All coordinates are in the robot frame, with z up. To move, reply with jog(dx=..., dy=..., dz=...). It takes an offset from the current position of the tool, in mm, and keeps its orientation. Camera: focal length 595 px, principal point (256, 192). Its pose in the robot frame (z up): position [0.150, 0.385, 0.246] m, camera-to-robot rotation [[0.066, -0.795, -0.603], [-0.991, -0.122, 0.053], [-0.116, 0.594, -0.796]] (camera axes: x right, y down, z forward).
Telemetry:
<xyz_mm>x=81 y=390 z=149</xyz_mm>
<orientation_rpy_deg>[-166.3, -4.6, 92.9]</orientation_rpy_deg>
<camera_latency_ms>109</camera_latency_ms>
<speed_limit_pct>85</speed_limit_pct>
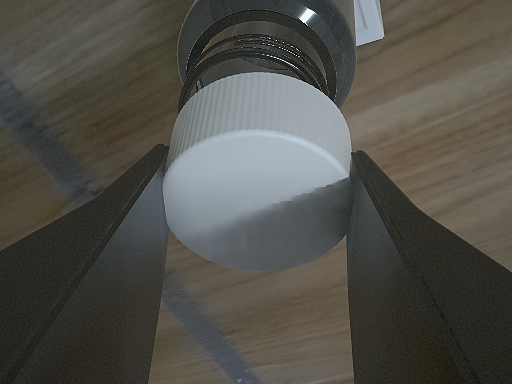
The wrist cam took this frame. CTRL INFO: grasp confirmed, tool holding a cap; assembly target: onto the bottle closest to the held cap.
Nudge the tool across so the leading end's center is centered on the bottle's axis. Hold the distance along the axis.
jog(dx=2, dy=3, dz=0)
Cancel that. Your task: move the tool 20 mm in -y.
jog(dx=0, dy=-20, dz=0)
